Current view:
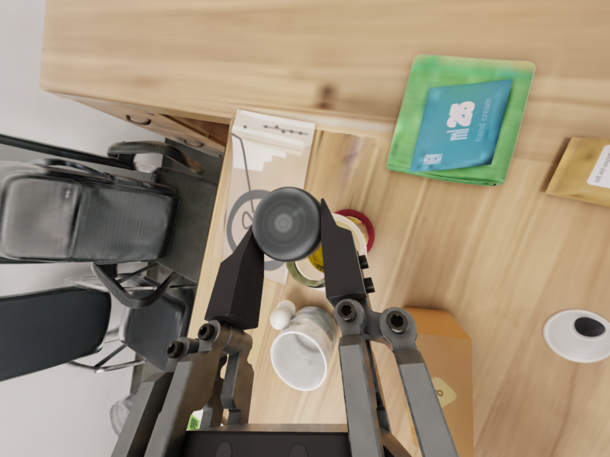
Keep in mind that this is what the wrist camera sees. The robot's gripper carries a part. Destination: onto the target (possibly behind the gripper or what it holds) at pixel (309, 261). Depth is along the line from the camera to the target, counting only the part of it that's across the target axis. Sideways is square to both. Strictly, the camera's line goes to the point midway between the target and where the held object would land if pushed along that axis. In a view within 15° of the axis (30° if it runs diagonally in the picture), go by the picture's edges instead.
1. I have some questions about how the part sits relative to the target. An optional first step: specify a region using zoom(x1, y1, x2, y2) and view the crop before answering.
zoom(160, 100, 380, 320)
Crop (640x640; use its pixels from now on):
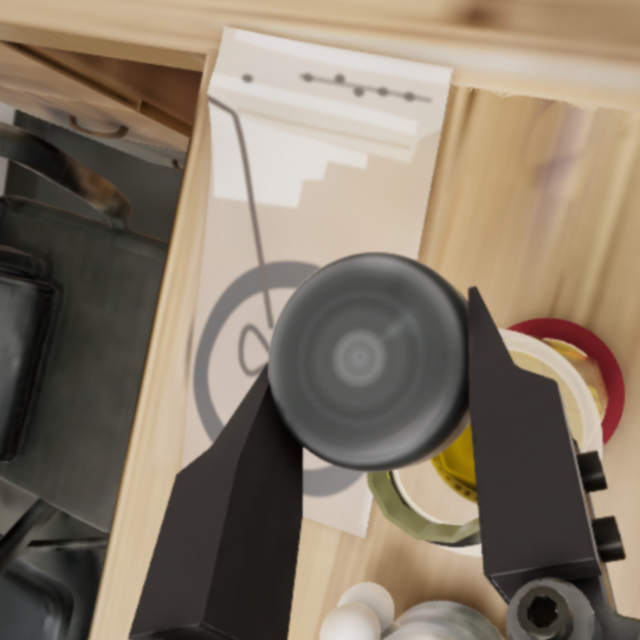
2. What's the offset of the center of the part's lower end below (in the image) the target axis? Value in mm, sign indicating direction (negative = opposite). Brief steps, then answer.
Leading end at [385, 365], target at [434, 469]
Gap along the axis ≈ 22.6 mm
Pushed straight on, it lands at [422, 362]
Its miss has a component of 104.5 px toward the top of the picture
Scale that way ≈ 4.26 px/mm
Offset = 104.5 / 4.26 = 24.5 mm
Final answer: -24.5
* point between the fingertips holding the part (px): [380, 321]
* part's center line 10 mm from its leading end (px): [366, 360]
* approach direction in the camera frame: [0.32, -0.04, 0.95]
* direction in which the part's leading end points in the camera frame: [0.29, 0.08, 0.95]
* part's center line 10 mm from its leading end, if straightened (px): [365, 366]
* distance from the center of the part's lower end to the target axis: 25.3 mm
